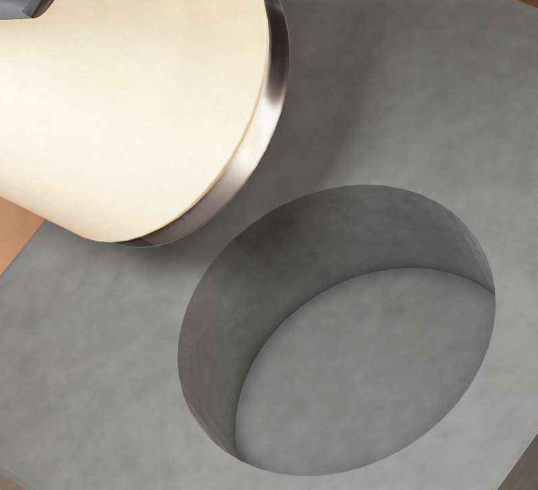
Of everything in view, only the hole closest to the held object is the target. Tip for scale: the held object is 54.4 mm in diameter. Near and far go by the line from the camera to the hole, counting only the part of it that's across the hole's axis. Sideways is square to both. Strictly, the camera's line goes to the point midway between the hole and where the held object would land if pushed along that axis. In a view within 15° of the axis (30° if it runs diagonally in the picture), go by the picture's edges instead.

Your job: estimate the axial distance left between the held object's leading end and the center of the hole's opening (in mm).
36.7 mm

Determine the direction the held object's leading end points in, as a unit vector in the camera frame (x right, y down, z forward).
[0.69, 0.29, 0.67]

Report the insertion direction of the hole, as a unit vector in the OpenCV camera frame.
[0.38, 0.52, 0.76]

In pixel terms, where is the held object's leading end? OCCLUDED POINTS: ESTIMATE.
(173, 100)

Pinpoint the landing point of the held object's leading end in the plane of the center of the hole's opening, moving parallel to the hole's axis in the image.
(248, 215)

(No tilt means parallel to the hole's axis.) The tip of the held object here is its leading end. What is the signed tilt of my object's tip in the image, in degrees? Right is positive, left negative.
23°

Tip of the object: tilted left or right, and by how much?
Right by 23°

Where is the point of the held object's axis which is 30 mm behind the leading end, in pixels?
(45, 38)

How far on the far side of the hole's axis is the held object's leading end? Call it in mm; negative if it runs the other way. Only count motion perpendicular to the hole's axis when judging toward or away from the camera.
30.9

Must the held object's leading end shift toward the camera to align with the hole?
Yes

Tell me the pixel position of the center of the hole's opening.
(332, 325)

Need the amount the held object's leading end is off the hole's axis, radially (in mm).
31.0 mm
